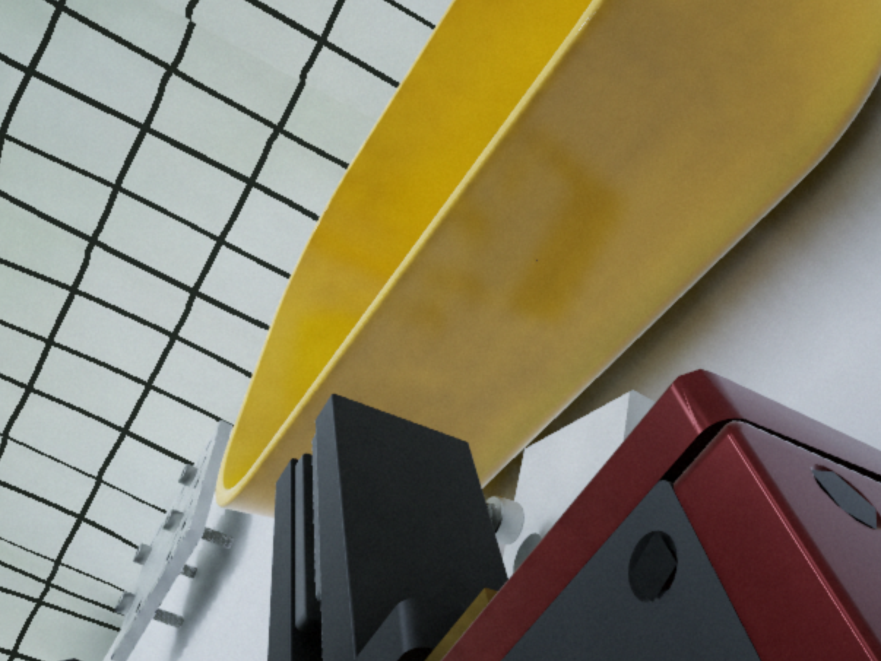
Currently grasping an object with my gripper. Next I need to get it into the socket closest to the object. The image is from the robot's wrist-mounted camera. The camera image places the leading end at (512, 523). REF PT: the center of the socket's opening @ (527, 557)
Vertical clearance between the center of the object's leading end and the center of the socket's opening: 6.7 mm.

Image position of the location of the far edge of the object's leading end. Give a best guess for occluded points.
(501, 519)
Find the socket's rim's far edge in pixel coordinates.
(516, 552)
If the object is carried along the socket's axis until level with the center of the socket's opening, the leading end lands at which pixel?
(541, 536)
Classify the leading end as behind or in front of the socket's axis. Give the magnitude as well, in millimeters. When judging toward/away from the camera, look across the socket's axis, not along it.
In front, 2.0 mm
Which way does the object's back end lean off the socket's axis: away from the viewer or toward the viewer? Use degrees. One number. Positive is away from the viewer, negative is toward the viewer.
-7
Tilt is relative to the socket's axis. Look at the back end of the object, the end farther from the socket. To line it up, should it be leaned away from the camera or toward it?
Away
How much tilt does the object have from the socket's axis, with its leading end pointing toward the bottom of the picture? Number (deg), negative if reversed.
-6
